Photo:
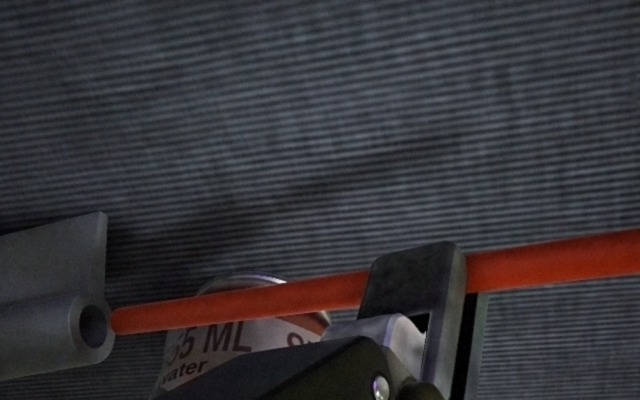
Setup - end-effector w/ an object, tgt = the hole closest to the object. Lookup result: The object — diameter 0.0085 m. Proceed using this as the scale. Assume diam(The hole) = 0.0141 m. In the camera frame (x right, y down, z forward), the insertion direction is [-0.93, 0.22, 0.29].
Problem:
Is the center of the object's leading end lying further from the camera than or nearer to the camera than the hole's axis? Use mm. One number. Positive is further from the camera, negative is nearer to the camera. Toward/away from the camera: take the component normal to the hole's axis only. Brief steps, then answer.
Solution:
Leading end at x=120, y=321, hole at x=93, y=326
Gap along the axis ≈ 8.5 mm
Pushed straight in, it lands at x=97, y=325
Its miss has a component of 4.3 px further from the camera
Scale that way ≈ 1.94 px/mm
Offset = 4.3 / 1.94 = 2.2 mm
So: 2.2
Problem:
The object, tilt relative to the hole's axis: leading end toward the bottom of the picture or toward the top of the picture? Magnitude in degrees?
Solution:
2 degrees up
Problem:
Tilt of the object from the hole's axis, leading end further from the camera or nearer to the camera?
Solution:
further
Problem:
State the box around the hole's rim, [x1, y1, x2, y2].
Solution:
[79, 304, 107, 348]
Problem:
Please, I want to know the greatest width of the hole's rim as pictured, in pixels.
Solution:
45
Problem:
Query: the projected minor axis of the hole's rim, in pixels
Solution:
28
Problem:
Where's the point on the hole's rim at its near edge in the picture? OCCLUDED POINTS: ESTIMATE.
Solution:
x=79, y=328
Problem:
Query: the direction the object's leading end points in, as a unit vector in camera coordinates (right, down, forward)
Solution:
[-0.80, 0.19, 0.57]
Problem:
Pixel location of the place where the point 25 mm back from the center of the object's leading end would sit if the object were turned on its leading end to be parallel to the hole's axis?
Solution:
x=189, y=307
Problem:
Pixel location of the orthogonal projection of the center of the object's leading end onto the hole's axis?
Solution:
x=116, y=321
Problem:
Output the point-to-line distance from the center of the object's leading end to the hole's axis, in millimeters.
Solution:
2.2
